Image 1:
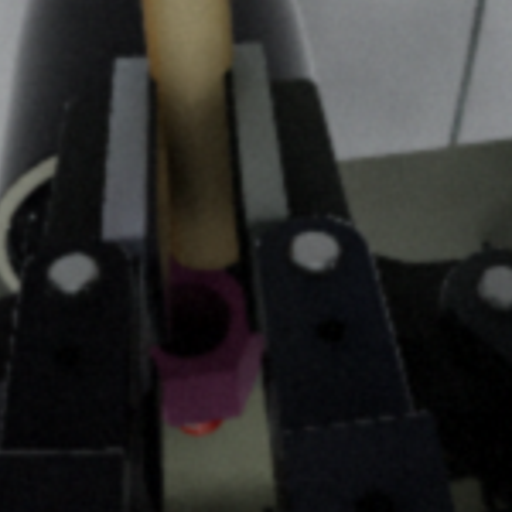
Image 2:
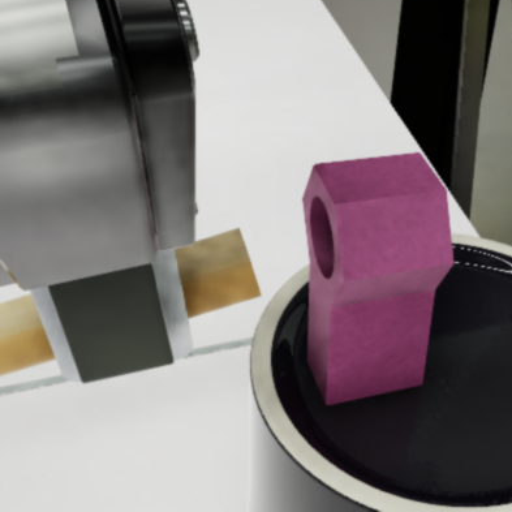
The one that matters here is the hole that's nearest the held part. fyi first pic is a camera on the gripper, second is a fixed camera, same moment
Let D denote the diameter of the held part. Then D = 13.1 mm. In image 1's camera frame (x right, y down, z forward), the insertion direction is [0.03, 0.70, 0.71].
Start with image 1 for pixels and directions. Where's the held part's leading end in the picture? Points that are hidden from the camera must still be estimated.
(208, 242)
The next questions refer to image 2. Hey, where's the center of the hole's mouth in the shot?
(321, 237)
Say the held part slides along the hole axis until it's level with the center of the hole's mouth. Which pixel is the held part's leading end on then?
(312, 252)
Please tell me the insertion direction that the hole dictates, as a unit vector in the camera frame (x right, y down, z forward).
[0.90, -0.14, 0.42]
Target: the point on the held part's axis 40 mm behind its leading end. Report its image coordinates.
(18, 334)
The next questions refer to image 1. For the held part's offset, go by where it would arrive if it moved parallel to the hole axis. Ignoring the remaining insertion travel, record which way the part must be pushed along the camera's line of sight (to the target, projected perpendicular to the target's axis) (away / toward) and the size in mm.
Toward, 7.3 mm
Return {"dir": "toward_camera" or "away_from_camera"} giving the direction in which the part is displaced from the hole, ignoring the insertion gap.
{"dir": "away_from_camera"}
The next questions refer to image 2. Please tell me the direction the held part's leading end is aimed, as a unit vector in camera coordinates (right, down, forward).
[0.91, -0.30, 0.27]
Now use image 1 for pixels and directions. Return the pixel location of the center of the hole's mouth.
(187, 318)
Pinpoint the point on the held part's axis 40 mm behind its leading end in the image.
(188, 24)
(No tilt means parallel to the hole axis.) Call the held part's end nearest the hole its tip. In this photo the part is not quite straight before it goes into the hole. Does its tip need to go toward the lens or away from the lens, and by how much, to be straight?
Away from the lens, 12.6°
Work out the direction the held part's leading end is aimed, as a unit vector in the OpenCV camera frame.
[0.05, 0.84, 0.54]
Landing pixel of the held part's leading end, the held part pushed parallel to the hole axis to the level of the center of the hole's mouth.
(212, 279)
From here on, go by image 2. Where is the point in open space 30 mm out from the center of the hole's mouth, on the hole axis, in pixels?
(144, 263)
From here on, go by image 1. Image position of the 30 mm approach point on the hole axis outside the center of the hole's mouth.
(169, 214)
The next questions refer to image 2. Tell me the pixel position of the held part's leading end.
(250, 261)
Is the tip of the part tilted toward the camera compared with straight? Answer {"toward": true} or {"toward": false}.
{"toward": true}
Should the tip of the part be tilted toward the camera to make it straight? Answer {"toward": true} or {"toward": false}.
{"toward": false}
